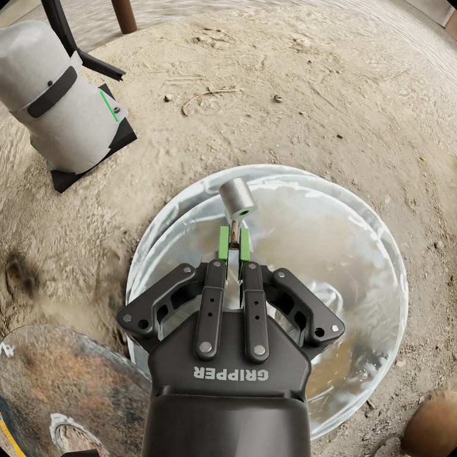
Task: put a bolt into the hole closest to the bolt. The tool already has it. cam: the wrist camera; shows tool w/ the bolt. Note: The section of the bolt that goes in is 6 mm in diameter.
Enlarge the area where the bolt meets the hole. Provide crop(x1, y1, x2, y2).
crop(190, 190, 290, 290)
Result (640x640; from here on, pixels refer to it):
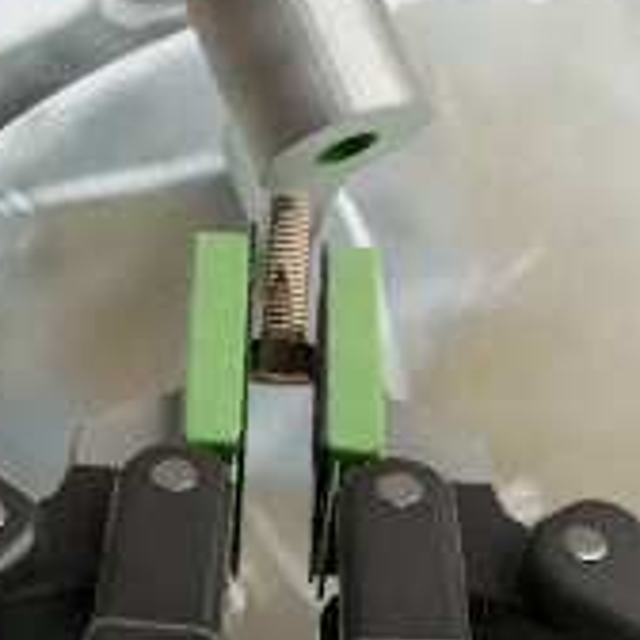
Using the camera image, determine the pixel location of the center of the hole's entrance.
[346, 148]
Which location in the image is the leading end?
[293, 198]
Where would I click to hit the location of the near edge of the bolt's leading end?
[290, 191]
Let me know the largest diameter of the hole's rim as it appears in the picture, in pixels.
64
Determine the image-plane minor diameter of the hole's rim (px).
17
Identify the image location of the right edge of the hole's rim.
[376, 136]
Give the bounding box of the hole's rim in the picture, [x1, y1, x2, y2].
[317, 133, 376, 163]
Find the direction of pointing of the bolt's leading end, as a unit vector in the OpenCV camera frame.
[0.08, -0.97, 0.24]
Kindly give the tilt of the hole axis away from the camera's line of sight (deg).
74
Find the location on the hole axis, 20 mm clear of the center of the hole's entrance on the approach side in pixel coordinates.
[404, 283]
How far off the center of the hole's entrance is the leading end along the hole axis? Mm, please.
2.9 mm
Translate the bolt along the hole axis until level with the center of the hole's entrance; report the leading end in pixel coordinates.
[285, 178]
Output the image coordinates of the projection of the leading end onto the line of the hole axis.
[355, 168]
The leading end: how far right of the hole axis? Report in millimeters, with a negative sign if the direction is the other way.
-9.2
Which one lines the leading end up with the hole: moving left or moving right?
Right
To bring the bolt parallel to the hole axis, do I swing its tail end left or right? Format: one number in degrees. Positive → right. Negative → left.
25
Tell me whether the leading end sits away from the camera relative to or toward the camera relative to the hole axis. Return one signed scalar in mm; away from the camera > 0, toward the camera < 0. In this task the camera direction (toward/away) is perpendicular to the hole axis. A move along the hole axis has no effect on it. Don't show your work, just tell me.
1.8
